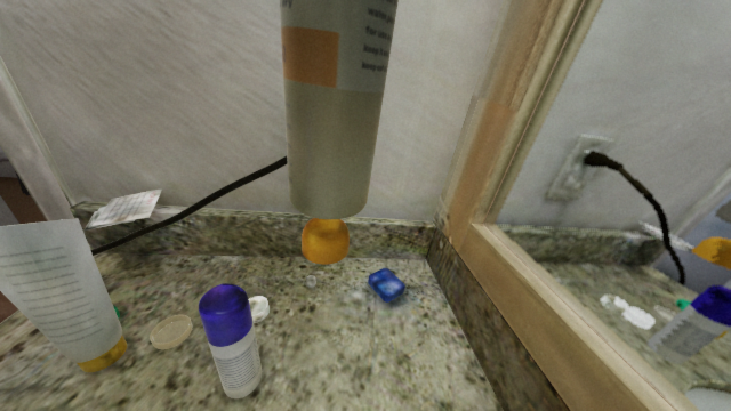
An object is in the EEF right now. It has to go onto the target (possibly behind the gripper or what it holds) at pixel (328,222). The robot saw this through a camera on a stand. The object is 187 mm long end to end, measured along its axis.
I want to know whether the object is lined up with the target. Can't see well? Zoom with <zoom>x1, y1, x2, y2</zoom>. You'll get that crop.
<zoom>220, 70, 430, 280</zoom>
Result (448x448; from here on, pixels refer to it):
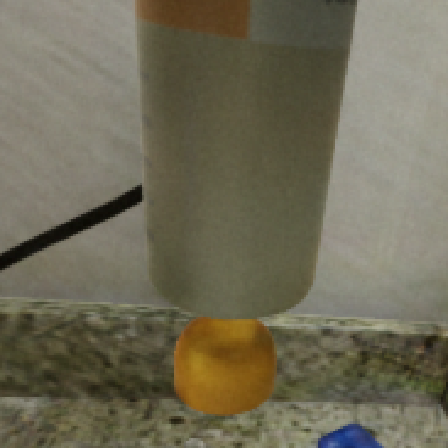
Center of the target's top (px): [231, 325]
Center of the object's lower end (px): [232, 277]
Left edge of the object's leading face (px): [151, 272]
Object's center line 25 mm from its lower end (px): [236, 205]
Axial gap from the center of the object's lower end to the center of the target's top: 19 mm
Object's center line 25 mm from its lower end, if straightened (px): [237, 203]
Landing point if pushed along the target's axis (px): [229, 325]
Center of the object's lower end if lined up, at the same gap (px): [234, 277]
